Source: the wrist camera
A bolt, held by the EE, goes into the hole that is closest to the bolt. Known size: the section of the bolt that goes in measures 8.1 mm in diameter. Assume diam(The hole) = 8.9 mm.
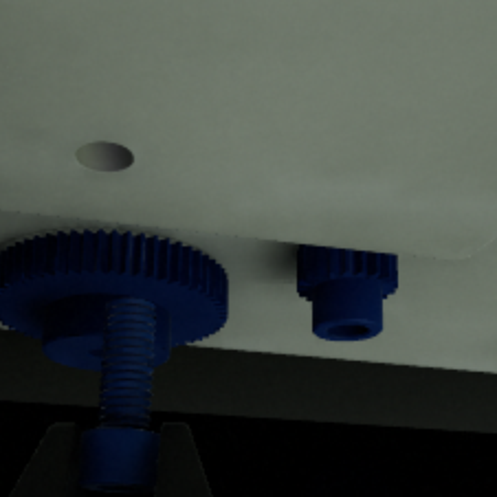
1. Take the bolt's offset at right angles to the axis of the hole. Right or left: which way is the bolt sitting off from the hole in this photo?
right

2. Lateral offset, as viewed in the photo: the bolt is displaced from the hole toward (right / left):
Right

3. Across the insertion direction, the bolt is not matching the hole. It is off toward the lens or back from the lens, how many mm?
Back from the lens, 4.3 mm.

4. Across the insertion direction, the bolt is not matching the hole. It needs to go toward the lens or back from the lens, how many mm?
Toward the lens, 4.3 mm.

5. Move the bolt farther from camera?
No
